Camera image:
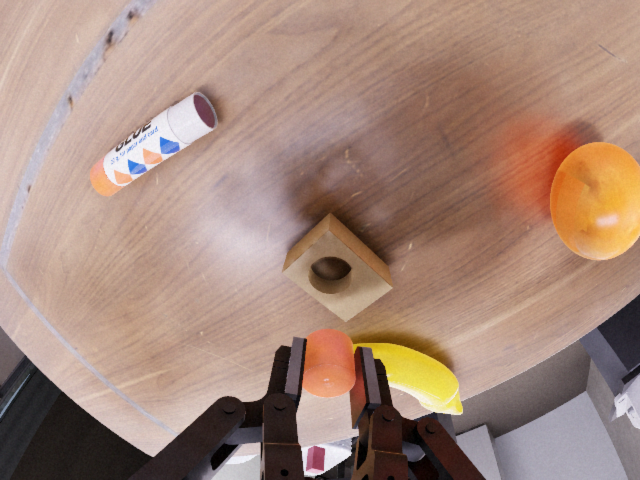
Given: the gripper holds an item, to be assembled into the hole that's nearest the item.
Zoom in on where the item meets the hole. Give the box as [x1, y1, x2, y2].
[230, 240, 420, 430]
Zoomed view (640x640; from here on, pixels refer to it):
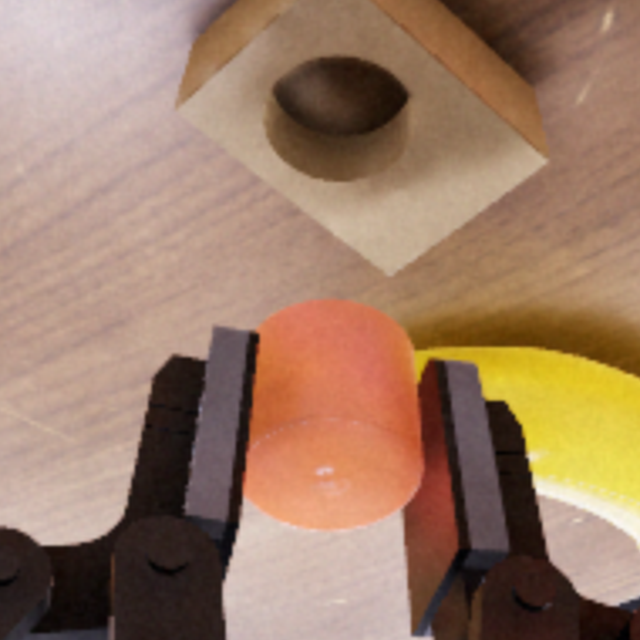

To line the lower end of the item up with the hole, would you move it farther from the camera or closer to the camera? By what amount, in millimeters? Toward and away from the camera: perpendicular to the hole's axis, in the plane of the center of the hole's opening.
closer, 17.0 mm

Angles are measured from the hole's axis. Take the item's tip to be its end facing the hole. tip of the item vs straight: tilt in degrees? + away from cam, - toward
+5.8°

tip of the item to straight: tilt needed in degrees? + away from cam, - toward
-5.8°

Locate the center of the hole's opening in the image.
(339, 121)

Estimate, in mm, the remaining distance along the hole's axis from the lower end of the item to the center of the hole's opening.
44.2 mm

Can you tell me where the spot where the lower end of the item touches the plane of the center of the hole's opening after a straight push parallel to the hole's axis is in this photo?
(338, 193)

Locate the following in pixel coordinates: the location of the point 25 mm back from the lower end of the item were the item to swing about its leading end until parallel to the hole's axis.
(322, 490)

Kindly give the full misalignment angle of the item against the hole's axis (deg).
6.1°
